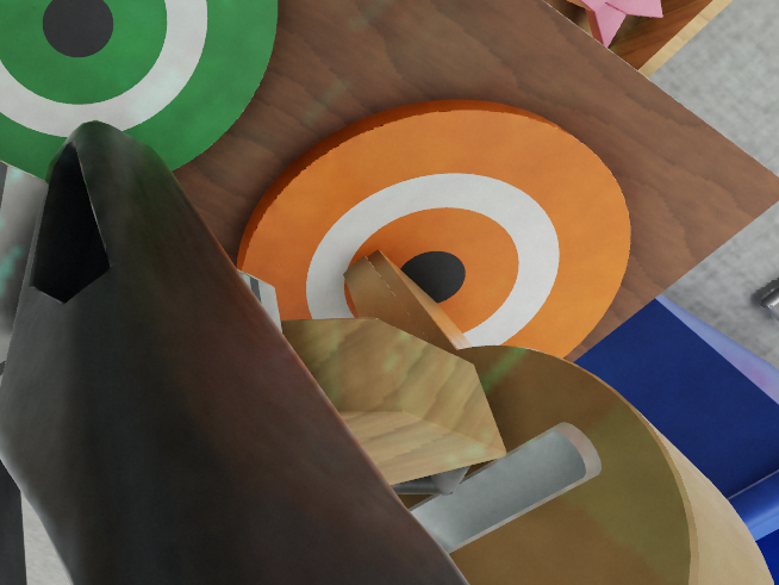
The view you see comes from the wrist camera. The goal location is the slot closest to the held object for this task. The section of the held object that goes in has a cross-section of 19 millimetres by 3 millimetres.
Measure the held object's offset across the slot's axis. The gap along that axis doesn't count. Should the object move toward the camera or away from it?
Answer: toward

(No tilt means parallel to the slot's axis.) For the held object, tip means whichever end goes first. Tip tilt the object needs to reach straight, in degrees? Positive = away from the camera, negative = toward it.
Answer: -5°

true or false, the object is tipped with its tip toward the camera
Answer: false

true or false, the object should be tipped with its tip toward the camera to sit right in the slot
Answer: true

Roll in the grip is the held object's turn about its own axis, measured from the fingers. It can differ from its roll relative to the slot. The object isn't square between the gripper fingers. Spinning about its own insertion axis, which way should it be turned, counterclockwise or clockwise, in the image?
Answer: counterclockwise

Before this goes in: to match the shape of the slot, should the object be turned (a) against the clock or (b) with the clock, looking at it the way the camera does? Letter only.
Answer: a

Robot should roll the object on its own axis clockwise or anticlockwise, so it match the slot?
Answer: anticlockwise

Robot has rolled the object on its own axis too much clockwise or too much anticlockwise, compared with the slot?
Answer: clockwise

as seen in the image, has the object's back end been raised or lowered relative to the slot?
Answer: it's been lowered.
